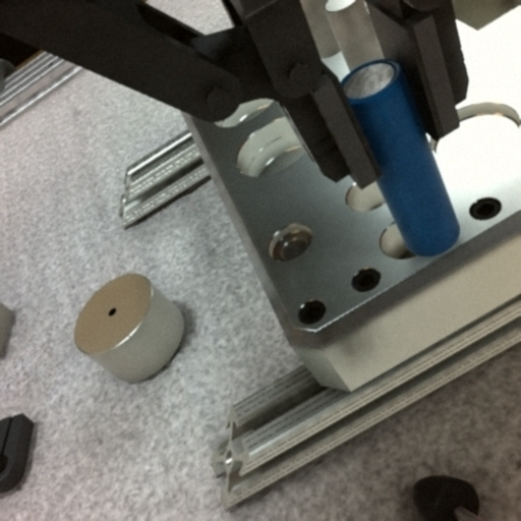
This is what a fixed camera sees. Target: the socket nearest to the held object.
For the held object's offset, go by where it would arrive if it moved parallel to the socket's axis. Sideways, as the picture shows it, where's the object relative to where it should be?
Too far right
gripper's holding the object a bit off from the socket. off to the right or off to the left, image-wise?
to the right
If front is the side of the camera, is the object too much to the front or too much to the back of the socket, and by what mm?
Too much to the front, 5.9 mm.
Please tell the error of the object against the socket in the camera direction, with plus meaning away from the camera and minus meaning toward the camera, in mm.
-5.9 mm
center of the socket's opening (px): [407, 237]
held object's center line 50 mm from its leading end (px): [384, 120]
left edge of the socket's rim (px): [381, 247]
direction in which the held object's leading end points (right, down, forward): [0.45, 0.61, 0.65]
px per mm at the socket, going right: 3.0
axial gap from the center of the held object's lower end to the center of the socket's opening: 2.1 mm
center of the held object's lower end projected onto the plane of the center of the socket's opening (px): [434, 240]
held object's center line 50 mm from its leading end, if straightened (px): [386, 119]
